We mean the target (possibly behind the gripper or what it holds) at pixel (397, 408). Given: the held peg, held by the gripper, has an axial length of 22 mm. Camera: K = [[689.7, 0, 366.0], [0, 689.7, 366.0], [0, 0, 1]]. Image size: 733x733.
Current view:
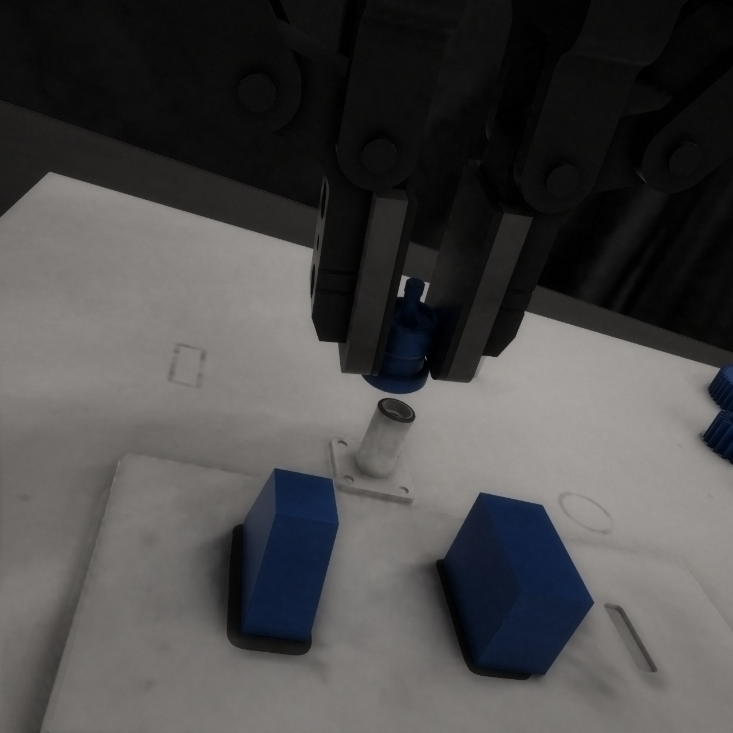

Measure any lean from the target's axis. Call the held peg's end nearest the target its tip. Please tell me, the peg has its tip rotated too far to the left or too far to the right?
Too far to the right.
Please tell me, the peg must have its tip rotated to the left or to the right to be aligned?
To the left.
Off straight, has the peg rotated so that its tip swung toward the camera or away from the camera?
Away from the camera
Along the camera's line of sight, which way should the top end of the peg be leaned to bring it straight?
Away from the camera
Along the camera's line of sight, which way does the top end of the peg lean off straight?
Toward the camera
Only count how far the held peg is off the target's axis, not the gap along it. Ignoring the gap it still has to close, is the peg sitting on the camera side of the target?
No
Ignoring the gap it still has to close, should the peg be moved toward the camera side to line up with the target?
Yes
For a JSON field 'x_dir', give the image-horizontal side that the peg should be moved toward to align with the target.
right
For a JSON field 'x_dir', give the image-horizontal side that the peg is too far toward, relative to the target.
left
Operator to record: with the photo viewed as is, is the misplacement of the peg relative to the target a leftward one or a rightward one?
Leftward
